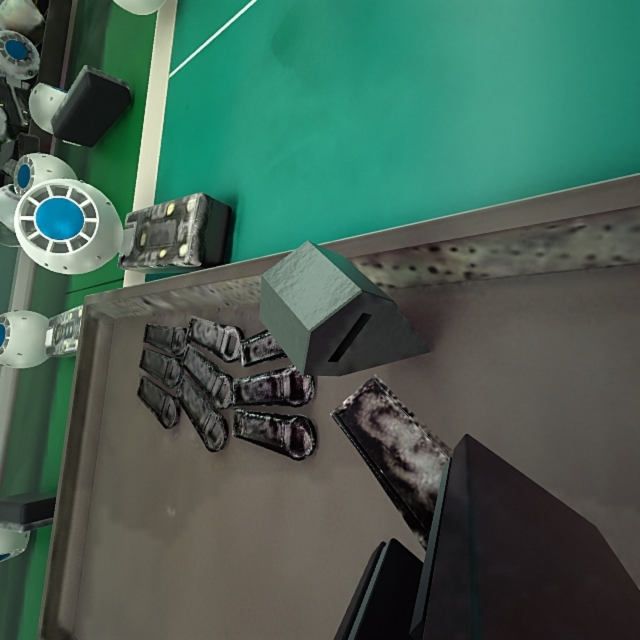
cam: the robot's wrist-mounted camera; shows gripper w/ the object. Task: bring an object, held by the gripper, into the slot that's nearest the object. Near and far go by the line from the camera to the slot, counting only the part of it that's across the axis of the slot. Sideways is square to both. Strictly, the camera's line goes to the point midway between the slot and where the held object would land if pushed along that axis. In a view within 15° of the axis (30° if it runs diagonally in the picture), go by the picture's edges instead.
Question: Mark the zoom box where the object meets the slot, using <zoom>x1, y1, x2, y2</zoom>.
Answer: <zoom>230, 250, 500, 520</zoom>
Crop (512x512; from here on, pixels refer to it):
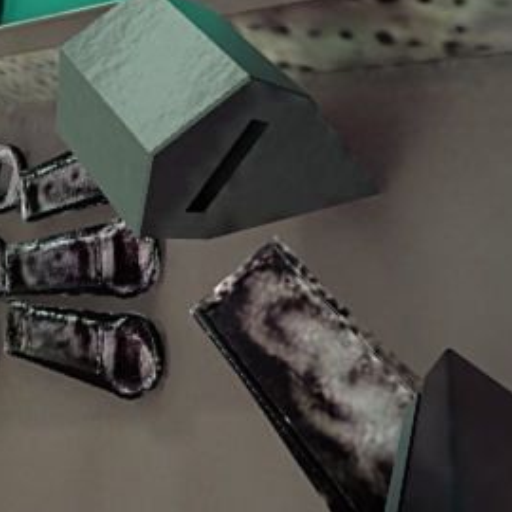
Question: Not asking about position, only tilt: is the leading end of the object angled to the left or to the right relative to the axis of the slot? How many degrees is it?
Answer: left, 1°
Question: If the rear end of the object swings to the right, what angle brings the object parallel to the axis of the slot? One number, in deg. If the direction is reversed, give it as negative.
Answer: -1
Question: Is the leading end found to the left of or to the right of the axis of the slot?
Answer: left
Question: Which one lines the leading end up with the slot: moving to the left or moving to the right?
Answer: right
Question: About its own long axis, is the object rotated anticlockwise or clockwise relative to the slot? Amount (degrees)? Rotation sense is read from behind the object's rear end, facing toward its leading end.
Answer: clockwise, 25°
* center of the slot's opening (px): (227,167)
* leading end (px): (235,274)
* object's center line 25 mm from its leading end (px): (377,441)
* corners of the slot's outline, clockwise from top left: (252,118), (270,123), (204,213), (184,211)
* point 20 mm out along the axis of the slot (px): (324,272)
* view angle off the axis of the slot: 60°
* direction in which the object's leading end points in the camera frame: [-0.56, -0.60, 0.57]
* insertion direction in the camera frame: [-0.55, -0.61, 0.57]
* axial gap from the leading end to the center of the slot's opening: 12.7 mm
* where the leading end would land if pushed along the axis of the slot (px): (179,207)
